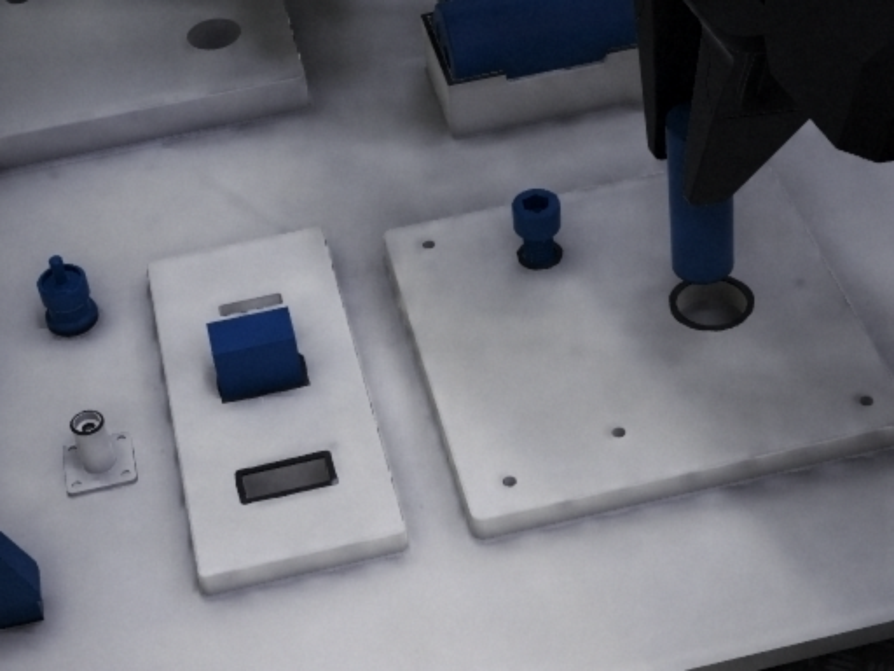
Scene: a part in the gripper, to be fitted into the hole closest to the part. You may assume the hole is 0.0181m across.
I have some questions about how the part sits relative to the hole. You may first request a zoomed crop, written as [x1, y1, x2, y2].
[600, 160, 810, 370]
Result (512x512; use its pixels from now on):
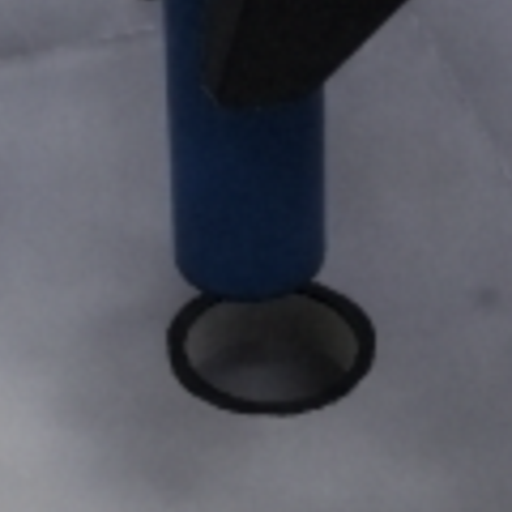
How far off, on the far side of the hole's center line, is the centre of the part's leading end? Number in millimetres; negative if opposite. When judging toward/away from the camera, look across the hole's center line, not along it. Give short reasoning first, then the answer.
Bottom at (249, 252), hole at (271, 343)
Gap along the axis ≈ 10.2 mm
Pushed straight in, it lands at (248, 323)
Its miss has a component of 19.4 px away from the camera
Scale that way ≈ 6.37 px/mm
Offset = 19.4 / 6.37 = 3.0 mm
So: 3.0
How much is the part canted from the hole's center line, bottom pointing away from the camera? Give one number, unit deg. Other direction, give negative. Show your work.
Bottom at (249, 252)
20 mm back along its center line: (246, 113)
If it were straight, that would be at (252, 106)
The difference has a component of 6.2 px towards the camera
At about 6.3 px/mm, that's 6.2 / 6.3 = 1.0 mm
Its tail end leans asin(1.0 / 20) = 3° that way, so its bottom points away from the camera
So: 3
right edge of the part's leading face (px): (326, 251)
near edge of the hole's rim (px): (270, 403)
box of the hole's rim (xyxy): [185, 286, 357, 402]
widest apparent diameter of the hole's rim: 173 px
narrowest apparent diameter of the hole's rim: 116 px
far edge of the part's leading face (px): (250, 199)
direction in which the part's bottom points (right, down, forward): [0.12, 0.68, 0.72]
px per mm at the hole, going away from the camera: 6.4
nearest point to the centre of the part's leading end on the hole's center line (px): (272, 272)
